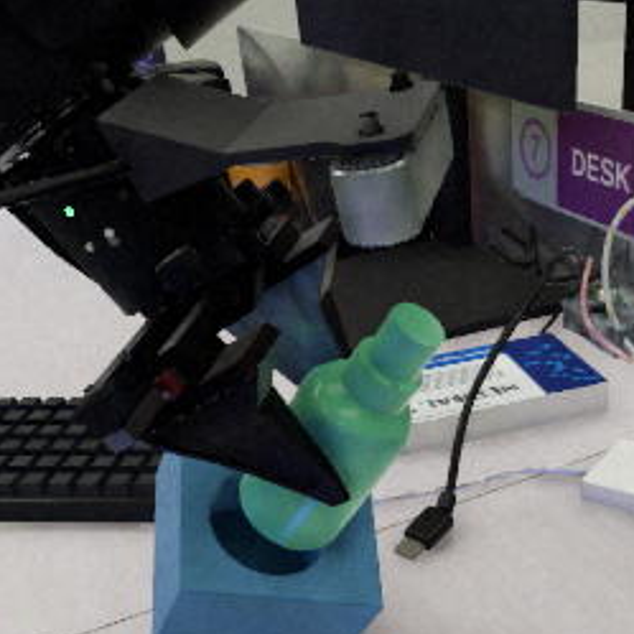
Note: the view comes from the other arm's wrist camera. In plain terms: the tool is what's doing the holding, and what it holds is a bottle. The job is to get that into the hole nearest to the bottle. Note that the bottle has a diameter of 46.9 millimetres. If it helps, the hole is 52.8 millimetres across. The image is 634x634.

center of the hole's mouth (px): (271, 520)
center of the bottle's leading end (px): (289, 506)
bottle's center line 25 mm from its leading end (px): (314, 471)
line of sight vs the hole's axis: 35.4°
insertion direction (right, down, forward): [-0.42, 0.52, 0.74]
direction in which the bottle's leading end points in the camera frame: [-0.51, 0.58, 0.63]
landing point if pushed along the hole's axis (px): (285, 514)
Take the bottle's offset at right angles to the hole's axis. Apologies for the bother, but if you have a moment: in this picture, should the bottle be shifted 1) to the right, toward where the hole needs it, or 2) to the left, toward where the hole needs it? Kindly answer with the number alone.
2
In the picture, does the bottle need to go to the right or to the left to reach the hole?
It needs to go to the left.
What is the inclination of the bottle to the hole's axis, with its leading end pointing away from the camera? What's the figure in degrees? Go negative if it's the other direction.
-8.4
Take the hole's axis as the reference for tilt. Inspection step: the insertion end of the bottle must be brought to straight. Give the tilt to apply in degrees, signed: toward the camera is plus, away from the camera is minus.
-8.4°
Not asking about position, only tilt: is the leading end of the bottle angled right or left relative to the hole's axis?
left
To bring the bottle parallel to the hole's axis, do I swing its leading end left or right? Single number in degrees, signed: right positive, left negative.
3.5
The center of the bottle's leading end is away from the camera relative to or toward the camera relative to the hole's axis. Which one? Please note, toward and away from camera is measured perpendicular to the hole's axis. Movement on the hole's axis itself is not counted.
away
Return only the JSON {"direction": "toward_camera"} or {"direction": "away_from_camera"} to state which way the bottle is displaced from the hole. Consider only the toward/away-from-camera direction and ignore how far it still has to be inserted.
{"direction": "away_from_camera"}
